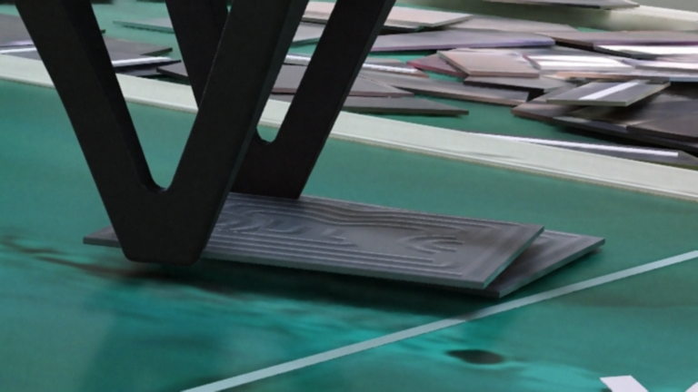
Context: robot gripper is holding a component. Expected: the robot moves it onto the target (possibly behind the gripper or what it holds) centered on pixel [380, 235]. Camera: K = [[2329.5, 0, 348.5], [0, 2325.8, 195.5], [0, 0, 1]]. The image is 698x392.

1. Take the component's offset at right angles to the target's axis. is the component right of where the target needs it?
no
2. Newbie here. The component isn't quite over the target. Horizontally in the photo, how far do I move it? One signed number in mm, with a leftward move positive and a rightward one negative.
-11.5 mm
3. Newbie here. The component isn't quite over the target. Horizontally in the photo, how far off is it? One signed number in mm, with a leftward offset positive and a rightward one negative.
+11.5 mm
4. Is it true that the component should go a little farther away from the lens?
Yes
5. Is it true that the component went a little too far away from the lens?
No
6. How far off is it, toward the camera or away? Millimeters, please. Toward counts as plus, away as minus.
+22.5 mm
